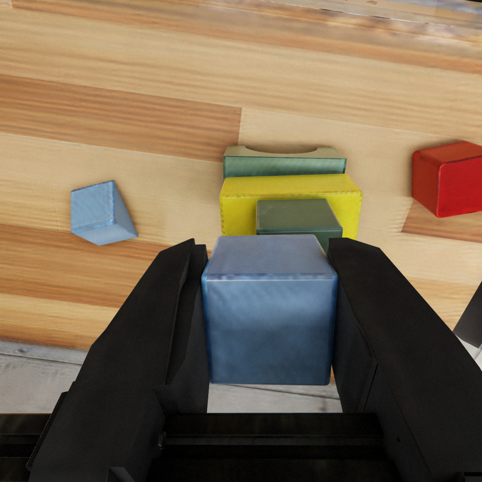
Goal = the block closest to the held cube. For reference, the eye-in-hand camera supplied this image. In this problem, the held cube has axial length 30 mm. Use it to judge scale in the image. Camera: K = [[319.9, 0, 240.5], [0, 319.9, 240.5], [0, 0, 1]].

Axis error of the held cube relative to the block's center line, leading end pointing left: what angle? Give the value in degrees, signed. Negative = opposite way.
1
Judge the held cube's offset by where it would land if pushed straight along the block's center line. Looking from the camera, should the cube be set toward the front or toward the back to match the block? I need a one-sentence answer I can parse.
It should be set toward the back.
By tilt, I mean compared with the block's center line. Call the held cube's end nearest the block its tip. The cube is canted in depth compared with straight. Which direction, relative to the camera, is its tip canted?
Away from the camera
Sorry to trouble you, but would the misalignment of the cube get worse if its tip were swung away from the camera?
Yes
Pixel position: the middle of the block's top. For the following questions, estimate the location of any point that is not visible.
[298, 266]
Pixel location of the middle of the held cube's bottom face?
[266, 278]
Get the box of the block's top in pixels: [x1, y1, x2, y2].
[255, 227, 344, 299]
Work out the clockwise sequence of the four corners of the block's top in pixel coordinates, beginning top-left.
[255, 229], [344, 227], [336, 299], [257, 299]
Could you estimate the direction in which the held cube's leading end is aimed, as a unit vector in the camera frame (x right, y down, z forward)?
[0.05, -0.31, 0.95]
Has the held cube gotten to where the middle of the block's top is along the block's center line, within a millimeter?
No
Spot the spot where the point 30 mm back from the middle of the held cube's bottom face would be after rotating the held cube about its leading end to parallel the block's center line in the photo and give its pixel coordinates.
[268, 351]
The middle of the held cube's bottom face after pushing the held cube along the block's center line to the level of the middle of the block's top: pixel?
[265, 255]
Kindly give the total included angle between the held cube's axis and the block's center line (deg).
9°
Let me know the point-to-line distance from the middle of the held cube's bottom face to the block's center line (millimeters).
12.4 mm
